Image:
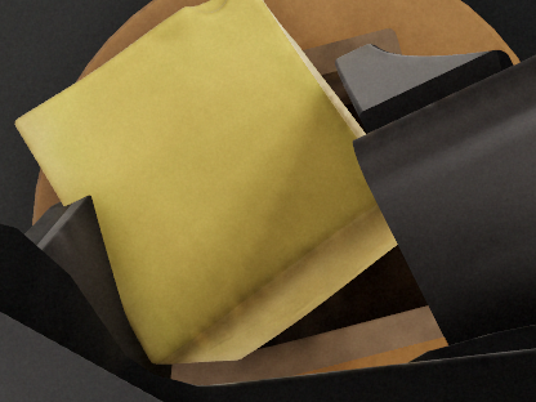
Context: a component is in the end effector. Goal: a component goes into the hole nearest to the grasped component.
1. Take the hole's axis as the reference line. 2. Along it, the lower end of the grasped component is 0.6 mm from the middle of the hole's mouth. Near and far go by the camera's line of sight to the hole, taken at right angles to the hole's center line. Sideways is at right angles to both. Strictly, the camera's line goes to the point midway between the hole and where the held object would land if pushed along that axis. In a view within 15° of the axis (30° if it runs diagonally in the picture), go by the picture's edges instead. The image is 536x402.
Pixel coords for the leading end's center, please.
[268, 196]

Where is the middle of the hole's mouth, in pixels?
[284, 208]

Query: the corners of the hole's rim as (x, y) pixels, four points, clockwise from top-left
[147, 120], [373, 56], [436, 306], [191, 365]

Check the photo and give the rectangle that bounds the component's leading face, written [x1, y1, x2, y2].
[118, 39, 431, 364]

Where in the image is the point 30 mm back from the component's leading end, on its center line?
[207, 163]

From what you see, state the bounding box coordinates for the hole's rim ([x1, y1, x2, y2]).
[147, 56, 436, 365]

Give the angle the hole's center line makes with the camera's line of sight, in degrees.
15.6°

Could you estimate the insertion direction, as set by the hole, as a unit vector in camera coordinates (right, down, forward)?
[0.23, 0.25, 0.94]

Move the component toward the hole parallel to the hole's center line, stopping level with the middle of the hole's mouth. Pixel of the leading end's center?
[269, 197]

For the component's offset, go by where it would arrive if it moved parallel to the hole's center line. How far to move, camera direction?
3 mm toward the camera.

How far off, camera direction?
3 mm too far from the camera.

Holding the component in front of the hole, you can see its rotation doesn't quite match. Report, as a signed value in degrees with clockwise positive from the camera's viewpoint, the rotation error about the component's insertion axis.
-21.9 degrees

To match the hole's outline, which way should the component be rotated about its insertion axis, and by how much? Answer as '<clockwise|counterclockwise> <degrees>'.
clockwise 21.9

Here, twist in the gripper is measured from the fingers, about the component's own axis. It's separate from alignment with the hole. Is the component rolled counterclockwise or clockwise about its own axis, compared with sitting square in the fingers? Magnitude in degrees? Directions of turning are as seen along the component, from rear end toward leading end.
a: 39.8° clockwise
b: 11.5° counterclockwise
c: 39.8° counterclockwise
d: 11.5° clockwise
b
